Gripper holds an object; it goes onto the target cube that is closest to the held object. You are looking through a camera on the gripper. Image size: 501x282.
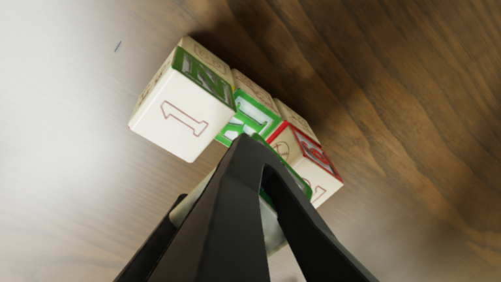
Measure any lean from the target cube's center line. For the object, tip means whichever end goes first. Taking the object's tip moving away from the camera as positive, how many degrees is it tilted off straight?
20°

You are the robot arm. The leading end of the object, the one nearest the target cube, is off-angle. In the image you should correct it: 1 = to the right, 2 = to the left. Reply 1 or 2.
2

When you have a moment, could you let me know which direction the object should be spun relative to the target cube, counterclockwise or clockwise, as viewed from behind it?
Counterclockwise
